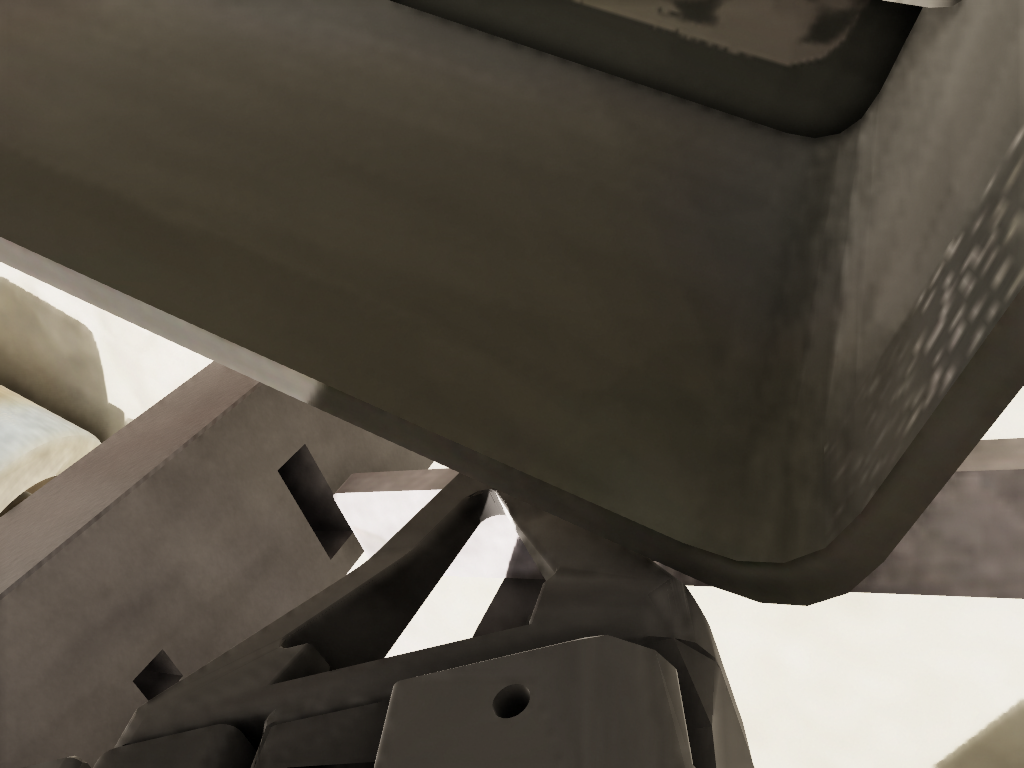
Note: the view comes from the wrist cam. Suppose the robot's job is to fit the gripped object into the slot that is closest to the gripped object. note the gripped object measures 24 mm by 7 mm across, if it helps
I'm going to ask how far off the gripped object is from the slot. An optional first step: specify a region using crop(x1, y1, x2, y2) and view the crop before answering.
crop(130, 340, 540, 750)
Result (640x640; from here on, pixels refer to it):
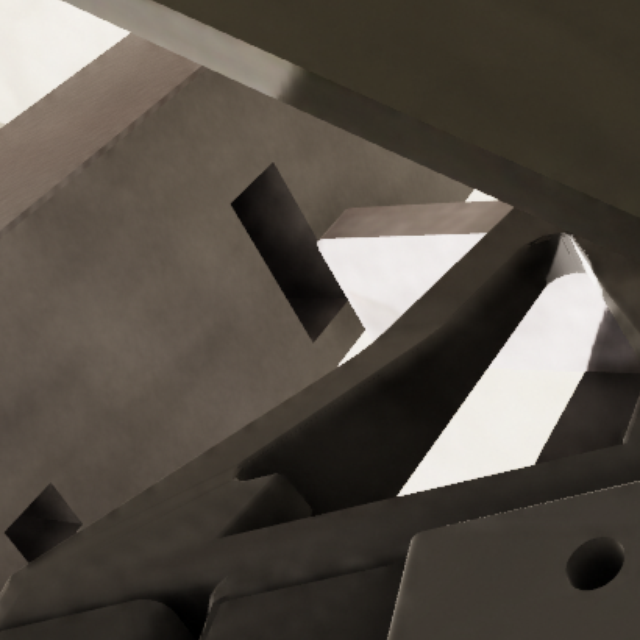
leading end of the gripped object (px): [363, 287]
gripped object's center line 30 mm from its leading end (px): [529, 286]
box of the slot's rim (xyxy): [230, 161, 350, 343]
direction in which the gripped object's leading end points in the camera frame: [-0.85, 0.10, 0.52]
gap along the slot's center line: 17.2 mm
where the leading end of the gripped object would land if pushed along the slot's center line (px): [280, 288]
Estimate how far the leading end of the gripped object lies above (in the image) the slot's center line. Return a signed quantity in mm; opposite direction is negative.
-5.4
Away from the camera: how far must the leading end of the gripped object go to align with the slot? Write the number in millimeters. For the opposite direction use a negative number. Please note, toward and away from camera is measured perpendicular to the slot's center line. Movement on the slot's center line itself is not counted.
2.6
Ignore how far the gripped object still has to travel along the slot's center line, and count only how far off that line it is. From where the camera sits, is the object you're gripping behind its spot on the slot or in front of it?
In front
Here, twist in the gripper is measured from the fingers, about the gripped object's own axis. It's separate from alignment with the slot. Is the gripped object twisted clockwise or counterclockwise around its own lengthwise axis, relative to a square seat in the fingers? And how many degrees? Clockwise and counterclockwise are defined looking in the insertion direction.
counterclockwise, 0.5°
